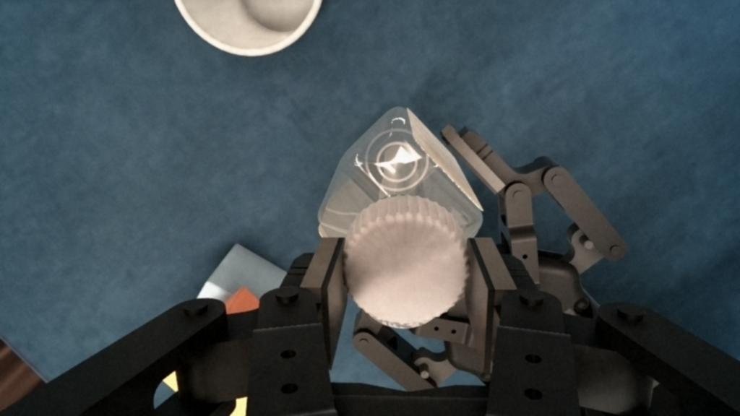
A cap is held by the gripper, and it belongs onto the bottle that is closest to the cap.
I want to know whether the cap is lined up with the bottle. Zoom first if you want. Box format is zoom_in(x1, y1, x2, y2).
zoom_in(290, 70, 590, 370)
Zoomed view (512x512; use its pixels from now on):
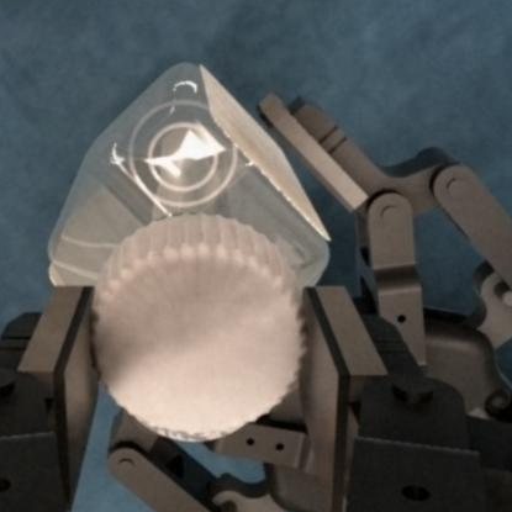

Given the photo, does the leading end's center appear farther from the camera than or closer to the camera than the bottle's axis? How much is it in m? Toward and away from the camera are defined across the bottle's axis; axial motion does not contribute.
0.0175 m closer

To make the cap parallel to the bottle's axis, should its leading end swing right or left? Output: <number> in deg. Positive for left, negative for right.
1.2

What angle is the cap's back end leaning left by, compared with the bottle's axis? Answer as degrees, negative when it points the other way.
1.2

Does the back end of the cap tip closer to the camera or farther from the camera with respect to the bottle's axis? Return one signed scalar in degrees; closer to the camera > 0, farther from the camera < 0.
-5.8

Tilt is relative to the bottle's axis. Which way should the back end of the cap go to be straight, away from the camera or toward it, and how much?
Toward the camera, 5.8 degrees.

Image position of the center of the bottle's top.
(193, 372)

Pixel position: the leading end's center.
(196, 306)

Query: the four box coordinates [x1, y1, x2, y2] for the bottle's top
[116, 301, 272, 440]

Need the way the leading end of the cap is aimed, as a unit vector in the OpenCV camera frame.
[0.05, -0.40, 0.92]

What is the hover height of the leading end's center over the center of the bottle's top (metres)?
0.0095

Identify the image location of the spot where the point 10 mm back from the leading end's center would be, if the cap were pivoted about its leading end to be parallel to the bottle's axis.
(197, 329)

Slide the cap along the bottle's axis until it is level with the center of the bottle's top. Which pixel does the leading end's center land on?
(195, 287)
